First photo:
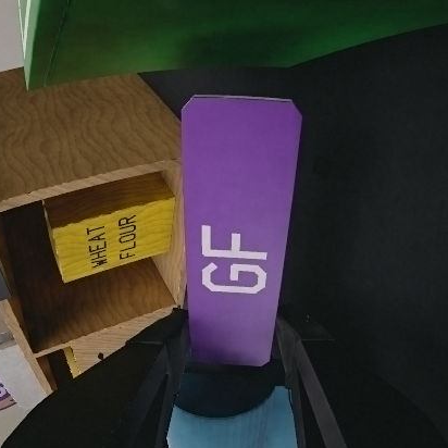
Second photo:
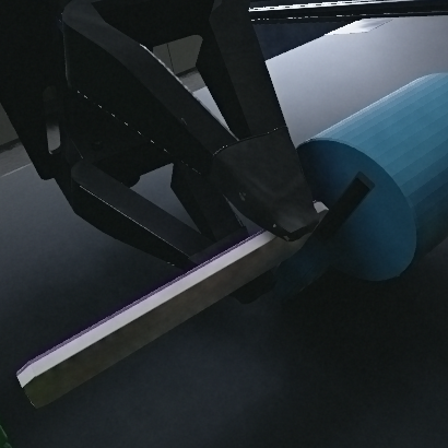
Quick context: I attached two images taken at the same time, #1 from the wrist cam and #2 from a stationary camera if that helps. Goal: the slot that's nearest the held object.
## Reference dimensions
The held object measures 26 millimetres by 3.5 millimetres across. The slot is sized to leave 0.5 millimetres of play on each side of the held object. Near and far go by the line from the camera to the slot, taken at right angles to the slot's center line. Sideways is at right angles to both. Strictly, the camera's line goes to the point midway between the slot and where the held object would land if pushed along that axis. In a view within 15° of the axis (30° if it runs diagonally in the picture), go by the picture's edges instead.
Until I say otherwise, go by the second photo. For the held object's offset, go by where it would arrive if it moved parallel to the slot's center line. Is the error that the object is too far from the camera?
Yes
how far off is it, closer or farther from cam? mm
farther, 5.3 mm
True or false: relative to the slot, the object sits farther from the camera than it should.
True
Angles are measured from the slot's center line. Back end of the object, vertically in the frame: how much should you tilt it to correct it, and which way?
3°, down
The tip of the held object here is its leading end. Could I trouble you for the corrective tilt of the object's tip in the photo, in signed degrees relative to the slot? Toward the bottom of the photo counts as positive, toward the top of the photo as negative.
-3°
